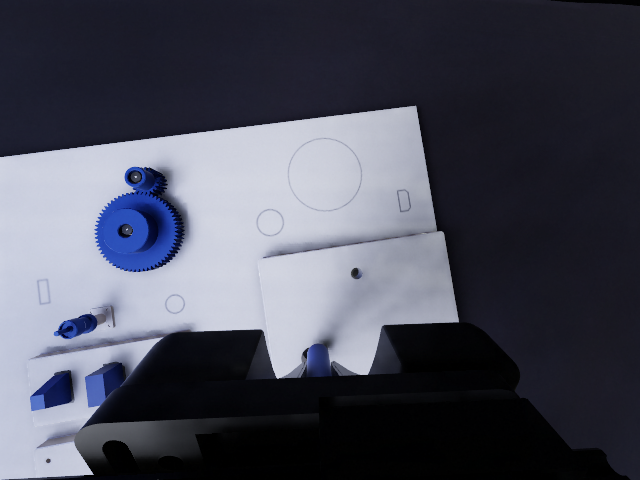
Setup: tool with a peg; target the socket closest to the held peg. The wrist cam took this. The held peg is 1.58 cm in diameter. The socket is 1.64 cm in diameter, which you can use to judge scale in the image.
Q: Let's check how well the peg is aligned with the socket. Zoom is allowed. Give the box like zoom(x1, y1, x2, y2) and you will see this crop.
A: zoom(280, 300, 380, 400)
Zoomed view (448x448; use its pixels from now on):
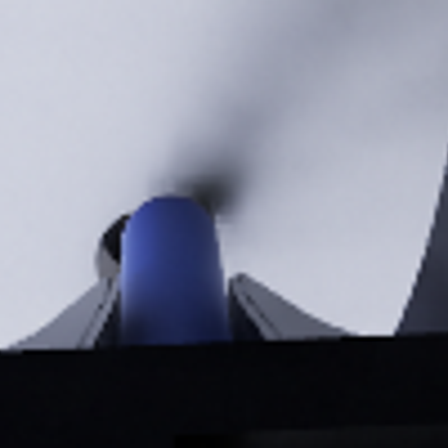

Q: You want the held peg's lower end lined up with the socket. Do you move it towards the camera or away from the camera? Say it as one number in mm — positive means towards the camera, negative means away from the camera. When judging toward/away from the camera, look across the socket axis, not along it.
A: -6

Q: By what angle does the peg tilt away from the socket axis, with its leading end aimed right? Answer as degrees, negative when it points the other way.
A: 1
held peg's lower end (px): (170, 242)
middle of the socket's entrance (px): (145, 260)
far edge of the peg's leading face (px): (172, 291)
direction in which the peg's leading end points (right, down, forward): [-0.03, 0.04, 1.00]
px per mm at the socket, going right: 5.9
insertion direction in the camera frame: [-0.04, 0.04, 1.00]
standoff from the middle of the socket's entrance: 7 mm
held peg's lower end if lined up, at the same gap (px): (145, 281)
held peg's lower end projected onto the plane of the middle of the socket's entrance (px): (168, 223)
